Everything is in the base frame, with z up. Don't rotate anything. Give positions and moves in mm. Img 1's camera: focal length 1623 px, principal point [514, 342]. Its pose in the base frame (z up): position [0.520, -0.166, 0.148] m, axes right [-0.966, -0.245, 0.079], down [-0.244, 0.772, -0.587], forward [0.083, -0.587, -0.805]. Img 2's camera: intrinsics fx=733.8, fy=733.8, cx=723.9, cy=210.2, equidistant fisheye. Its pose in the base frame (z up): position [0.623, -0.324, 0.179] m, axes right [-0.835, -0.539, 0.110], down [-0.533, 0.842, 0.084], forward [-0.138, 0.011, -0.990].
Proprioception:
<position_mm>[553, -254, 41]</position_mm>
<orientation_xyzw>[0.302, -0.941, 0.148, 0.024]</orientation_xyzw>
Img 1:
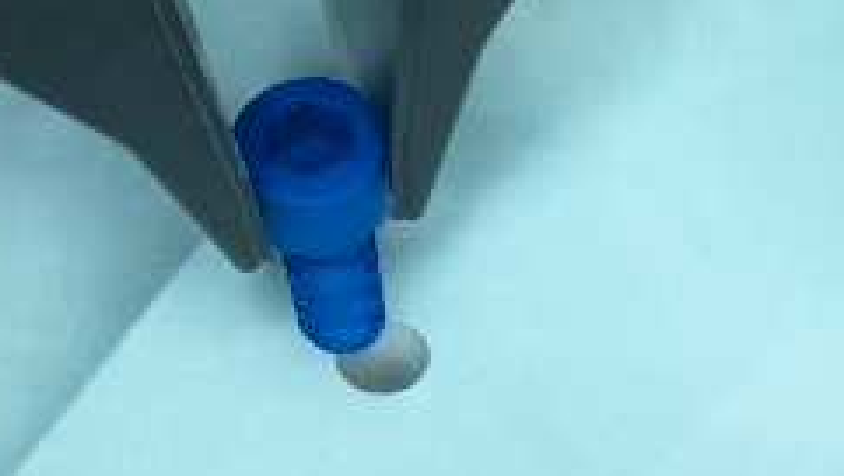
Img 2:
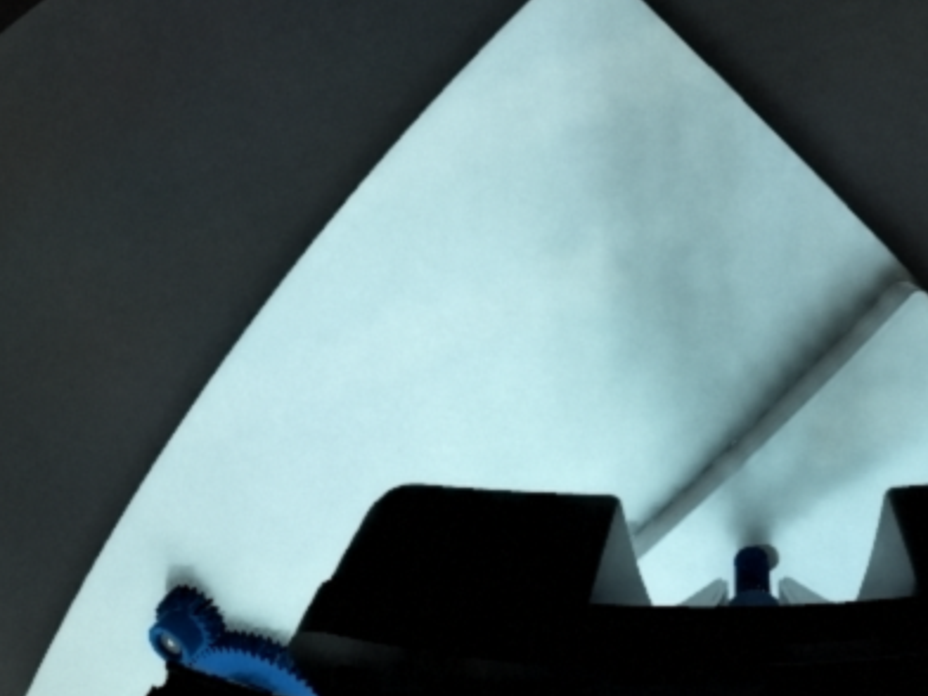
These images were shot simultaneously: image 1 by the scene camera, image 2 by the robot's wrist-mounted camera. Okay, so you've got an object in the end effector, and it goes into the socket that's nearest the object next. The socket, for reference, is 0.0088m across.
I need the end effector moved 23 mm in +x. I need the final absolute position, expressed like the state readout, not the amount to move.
[576, -254, 41]
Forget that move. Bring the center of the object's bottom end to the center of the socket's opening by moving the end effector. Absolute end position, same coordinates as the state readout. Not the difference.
[549, -254, 38]
